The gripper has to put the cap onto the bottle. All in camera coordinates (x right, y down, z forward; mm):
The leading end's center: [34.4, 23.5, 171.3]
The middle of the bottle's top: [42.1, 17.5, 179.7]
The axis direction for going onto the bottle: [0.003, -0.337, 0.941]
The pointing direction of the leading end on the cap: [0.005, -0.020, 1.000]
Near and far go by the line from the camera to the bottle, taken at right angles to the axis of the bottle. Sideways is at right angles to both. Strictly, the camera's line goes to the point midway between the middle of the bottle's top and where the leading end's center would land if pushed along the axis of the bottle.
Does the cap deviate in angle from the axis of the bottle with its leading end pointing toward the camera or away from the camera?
away
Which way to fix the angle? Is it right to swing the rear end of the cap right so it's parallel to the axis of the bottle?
no
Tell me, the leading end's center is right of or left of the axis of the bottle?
left
